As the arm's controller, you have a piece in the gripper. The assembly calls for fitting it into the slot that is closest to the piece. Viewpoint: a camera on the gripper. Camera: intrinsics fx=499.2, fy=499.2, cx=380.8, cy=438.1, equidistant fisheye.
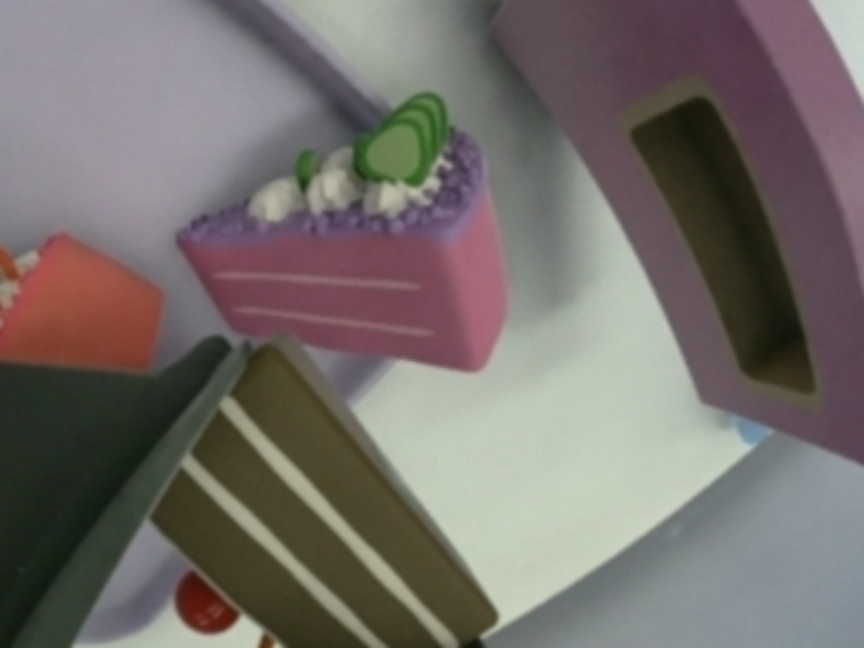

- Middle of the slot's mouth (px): (735, 256)
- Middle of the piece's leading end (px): (399, 476)
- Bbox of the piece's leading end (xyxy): [286, 324, 502, 616]
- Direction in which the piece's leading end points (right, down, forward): [0.81, -0.59, -0.07]
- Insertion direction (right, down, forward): [0.82, -0.57, -0.08]
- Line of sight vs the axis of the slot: 50°
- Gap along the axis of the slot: 84.7 mm
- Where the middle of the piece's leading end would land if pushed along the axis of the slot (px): (729, 241)

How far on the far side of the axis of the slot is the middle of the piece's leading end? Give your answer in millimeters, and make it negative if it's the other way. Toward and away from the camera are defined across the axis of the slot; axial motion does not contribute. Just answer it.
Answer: -1.6

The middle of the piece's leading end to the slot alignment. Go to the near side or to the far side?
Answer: Far side

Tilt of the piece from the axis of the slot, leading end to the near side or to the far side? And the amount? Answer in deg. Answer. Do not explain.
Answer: Far side, 1°

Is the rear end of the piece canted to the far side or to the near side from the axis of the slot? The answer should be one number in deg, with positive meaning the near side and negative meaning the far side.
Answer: +1

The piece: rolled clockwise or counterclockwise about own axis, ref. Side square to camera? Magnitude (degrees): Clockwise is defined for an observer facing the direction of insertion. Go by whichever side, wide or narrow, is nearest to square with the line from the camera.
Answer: Clockwise, 23°

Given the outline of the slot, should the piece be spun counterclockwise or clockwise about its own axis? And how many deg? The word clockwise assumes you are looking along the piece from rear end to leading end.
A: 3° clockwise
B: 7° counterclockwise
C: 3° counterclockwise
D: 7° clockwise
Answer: C

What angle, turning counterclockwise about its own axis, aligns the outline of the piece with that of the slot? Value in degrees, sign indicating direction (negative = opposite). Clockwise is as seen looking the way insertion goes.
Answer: +3

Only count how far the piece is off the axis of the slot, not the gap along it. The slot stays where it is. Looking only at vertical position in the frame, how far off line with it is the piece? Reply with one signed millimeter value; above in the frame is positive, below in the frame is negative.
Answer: +3.2 mm

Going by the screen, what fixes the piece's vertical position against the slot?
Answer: Bring it lower
